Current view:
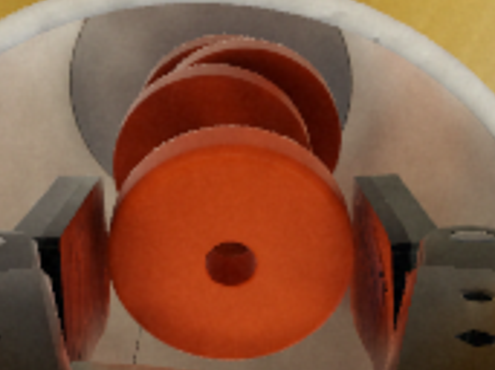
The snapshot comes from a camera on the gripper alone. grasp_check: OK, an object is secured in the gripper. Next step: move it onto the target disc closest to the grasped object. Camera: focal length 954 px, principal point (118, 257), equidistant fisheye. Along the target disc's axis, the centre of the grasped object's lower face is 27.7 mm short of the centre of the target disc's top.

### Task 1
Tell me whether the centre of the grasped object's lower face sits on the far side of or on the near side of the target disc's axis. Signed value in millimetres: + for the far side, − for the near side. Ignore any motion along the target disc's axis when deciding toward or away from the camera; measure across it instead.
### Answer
-2.0

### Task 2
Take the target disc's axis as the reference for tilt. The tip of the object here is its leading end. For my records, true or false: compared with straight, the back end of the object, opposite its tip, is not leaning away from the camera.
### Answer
False

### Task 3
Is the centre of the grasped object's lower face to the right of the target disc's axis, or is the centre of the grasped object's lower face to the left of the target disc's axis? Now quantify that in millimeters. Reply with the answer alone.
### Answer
Right, 3.0 mm

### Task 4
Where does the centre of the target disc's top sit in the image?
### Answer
(213, 174)

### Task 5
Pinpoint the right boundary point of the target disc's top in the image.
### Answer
(313, 175)

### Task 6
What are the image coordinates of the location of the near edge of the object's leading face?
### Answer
(232, 122)

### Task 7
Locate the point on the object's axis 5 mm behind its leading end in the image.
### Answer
(230, 247)

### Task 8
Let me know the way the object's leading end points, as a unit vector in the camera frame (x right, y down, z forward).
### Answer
[0.09, -0.52, 0.85]
